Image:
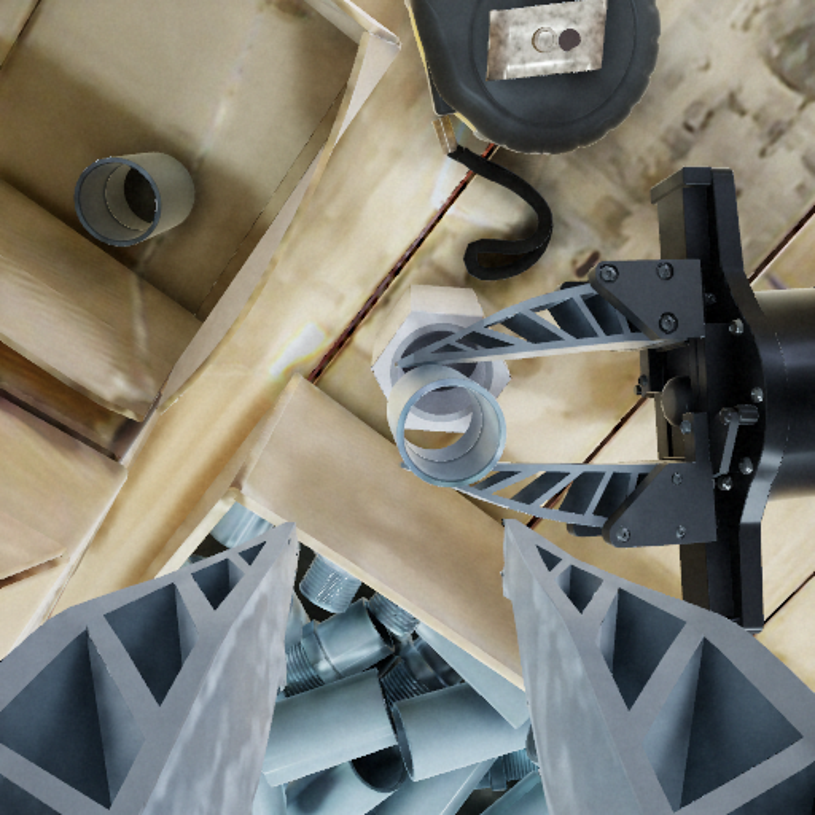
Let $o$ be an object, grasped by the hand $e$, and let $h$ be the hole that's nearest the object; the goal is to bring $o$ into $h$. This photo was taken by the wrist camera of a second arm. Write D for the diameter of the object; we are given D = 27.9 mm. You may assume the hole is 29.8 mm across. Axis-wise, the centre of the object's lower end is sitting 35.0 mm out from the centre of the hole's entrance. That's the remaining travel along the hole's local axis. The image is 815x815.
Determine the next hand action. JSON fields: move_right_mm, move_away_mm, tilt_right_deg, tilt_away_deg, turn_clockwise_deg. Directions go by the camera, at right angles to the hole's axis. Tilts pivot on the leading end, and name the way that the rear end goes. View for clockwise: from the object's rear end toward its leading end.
{"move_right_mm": 4.1, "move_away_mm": -1.4, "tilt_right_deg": -5, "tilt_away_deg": 10, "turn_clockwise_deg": 0}
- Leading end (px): (432, 410)
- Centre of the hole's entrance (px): (441, 373)
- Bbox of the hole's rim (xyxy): [397, 330, 485, 415]
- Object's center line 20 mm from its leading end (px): (439, 418)
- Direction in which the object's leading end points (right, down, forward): [-0.07, -0.12, 0.99]
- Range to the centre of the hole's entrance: 30.8 cm
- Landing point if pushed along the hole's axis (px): (429, 378)
